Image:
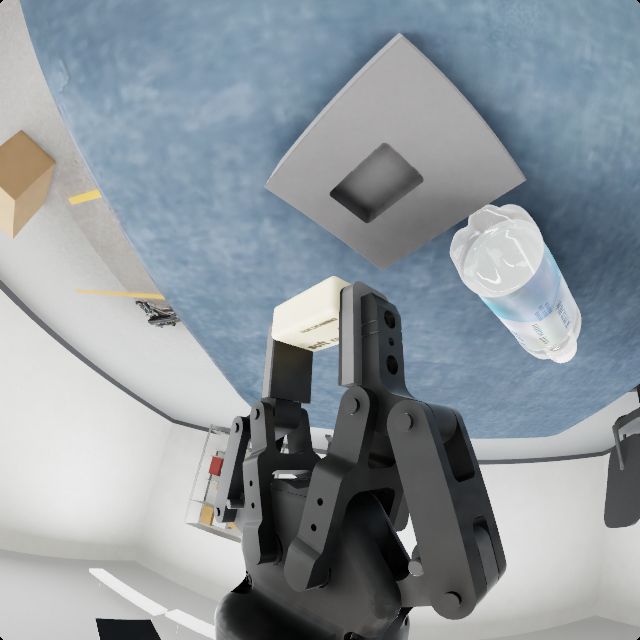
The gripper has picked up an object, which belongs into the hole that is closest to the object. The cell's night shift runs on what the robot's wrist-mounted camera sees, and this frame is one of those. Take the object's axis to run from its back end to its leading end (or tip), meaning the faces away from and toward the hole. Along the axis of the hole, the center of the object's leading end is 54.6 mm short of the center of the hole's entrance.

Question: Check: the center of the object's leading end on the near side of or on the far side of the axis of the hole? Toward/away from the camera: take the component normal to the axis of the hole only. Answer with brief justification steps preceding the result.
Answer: Leading end at [323, 301], hole at [375, 186]
Gap along the axis ≈ 54.6 mm
Pushed straight in, it lands at [340, 224]
Its miss has a component of 43.3 px to the far side
Scale that way ≈ 1.56 px/mm
Offset = 43.3 / 1.56 = 27.8 mm
Answer: Far side
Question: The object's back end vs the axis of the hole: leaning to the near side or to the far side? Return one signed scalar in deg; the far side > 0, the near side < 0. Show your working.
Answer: If it were straight, the object would be seen about 53° from end-on
It's seen about 63° from end-on
Its back end leans 63 - 53 = 10° to the far side, so its leading end points to the near side
Answer: 10
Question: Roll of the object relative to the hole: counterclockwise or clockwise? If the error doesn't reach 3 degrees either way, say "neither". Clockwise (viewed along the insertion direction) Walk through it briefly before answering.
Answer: Across its leading end, its midline runs from [300, 291] to [344, 310]
Matched to the hole, that would run from [298, 292] to [346, 310]
So it's rolled about 5° clockwise
Answer: Clockwise
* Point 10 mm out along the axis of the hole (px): [374, 196]
